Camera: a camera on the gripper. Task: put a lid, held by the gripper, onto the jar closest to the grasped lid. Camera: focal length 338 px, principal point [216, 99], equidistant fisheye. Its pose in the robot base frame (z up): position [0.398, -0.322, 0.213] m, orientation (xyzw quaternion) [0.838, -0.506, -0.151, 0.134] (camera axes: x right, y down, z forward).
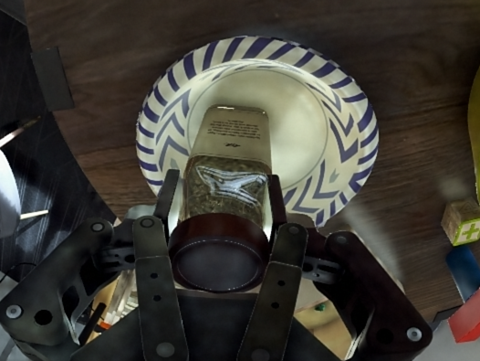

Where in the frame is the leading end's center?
[218, 247]

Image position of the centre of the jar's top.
[219, 237]

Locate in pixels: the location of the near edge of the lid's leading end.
[224, 212]

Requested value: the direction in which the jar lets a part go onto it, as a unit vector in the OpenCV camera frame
[0.12, -0.38, 0.92]

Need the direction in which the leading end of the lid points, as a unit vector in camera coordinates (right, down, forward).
[0.05, -0.43, 0.90]

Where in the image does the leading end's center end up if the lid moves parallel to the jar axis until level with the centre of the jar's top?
[220, 236]

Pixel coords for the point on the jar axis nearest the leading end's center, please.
[218, 247]

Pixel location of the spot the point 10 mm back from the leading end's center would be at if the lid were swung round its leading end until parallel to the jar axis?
[216, 264]

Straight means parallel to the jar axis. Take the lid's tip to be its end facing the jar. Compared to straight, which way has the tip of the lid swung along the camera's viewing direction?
Toward the camera

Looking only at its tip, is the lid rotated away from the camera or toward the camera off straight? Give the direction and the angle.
Toward the camera, 2°

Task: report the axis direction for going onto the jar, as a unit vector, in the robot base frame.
[0.00, 0.00, -1.00]

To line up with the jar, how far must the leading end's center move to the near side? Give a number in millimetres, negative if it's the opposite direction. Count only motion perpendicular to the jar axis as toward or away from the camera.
0

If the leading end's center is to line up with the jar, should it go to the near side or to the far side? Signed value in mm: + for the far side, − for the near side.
0

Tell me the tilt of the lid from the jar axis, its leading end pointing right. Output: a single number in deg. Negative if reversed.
-4

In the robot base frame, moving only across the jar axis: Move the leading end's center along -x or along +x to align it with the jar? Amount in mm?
-x, 1 mm

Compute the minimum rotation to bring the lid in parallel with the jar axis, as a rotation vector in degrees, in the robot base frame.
[-5, 1, 0]
